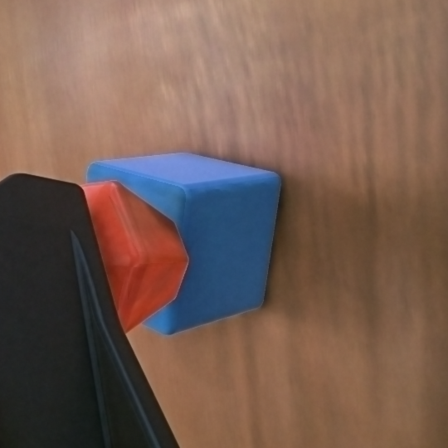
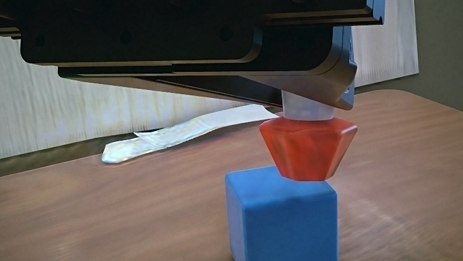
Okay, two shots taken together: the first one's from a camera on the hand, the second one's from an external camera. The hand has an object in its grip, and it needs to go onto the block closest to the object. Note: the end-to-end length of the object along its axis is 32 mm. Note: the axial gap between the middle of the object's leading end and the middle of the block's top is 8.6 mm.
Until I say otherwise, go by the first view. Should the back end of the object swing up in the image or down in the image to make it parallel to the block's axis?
Down

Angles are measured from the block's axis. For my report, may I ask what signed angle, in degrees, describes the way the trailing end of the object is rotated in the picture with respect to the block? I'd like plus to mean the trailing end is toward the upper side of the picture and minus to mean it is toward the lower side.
+10°

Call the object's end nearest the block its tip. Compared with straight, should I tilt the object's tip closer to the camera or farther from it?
Farther from the camera.

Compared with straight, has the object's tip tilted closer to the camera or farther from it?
Closer to the camera.

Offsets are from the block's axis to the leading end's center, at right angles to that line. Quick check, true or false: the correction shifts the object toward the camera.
False

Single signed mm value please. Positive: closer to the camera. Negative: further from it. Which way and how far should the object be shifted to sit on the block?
-18.1
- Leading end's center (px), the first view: [161, 260]
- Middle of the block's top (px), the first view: [124, 246]
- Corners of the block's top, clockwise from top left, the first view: [84, 159], [184, 188], [168, 341], [74, 294]
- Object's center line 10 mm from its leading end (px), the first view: [115, 259]
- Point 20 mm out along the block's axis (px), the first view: [46, 261]
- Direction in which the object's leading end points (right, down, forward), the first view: [0.87, 0.04, 0.49]
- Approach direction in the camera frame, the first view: [0.78, -0.11, 0.61]
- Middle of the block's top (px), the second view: [278, 181]
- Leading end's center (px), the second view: [307, 176]
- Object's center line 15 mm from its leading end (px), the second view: [308, 126]
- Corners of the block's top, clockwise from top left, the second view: [223, 171], [308, 158], [338, 191], [243, 207]
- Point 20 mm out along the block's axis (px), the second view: [275, 123]
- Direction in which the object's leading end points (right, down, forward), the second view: [0.00, 0.99, 0.15]
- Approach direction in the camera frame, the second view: [0.07, 0.94, 0.34]
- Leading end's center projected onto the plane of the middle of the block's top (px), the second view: [307, 202]
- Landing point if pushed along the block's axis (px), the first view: [194, 253]
